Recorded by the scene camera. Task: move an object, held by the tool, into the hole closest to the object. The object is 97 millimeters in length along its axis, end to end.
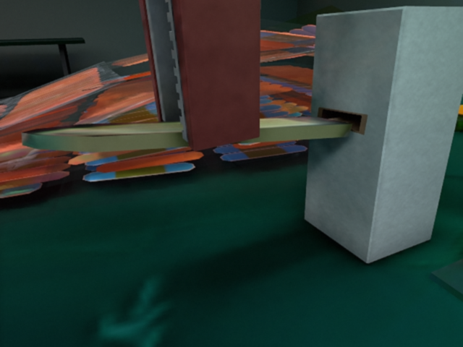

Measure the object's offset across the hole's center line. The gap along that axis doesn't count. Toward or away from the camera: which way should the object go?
Toward the camera

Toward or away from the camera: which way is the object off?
Away from the camera

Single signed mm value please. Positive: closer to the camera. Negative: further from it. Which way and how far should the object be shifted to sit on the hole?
2.3

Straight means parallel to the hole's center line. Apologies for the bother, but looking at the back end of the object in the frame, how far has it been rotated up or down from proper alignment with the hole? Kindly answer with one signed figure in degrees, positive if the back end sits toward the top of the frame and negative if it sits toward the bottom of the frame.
+5°

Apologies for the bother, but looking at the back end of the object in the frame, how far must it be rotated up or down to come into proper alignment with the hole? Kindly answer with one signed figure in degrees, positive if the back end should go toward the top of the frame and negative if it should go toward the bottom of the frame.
-5°

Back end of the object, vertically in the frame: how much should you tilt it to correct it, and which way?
5°, down

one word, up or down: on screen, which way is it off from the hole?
down

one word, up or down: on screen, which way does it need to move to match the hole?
up

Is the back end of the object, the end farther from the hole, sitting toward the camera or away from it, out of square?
Toward the camera

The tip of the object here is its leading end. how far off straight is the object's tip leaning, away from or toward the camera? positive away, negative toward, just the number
+2°
